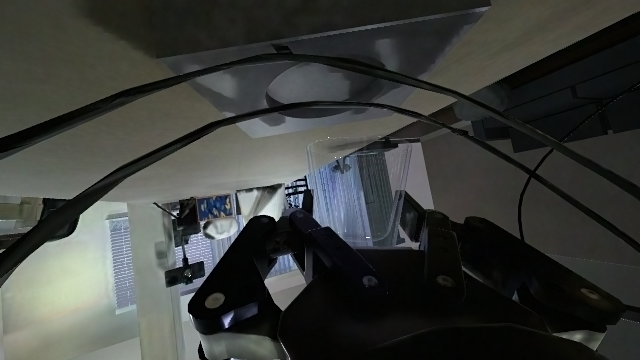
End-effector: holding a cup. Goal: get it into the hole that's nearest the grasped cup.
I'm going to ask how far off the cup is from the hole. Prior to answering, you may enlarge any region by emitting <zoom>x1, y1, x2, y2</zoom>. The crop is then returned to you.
<zoom>160, 30, 490, 360</zoom>
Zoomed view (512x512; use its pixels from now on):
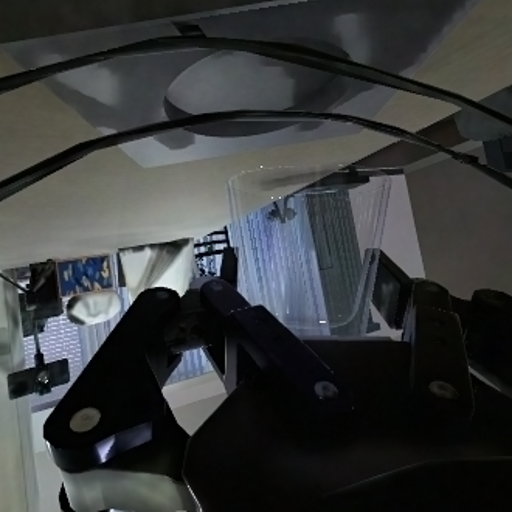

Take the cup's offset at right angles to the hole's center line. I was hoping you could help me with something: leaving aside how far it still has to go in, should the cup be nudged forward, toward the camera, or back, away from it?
forward

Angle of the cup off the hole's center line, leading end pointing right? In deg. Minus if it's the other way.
+11

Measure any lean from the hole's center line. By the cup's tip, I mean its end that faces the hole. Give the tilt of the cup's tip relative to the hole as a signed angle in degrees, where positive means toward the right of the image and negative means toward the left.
+11°

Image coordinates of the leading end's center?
(305, 184)

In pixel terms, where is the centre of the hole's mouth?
(258, 100)

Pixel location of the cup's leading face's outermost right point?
(389, 183)

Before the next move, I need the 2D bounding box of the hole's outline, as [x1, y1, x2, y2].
[163, 37, 354, 137]

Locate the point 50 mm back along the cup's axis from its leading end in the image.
(303, 290)

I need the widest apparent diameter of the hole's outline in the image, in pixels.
195 px

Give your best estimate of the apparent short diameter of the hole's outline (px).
92 px

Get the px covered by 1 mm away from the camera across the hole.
1.1

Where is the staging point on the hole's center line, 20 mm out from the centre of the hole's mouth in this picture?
(266, 146)

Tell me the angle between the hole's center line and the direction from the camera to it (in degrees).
65°

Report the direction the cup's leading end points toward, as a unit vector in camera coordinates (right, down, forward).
[0.02, -1.00, 0.07]

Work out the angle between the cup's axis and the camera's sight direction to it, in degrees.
77°

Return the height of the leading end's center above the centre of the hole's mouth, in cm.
3.4 cm

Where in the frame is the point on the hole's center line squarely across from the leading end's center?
(272, 180)

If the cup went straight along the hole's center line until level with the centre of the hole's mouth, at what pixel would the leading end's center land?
(292, 115)
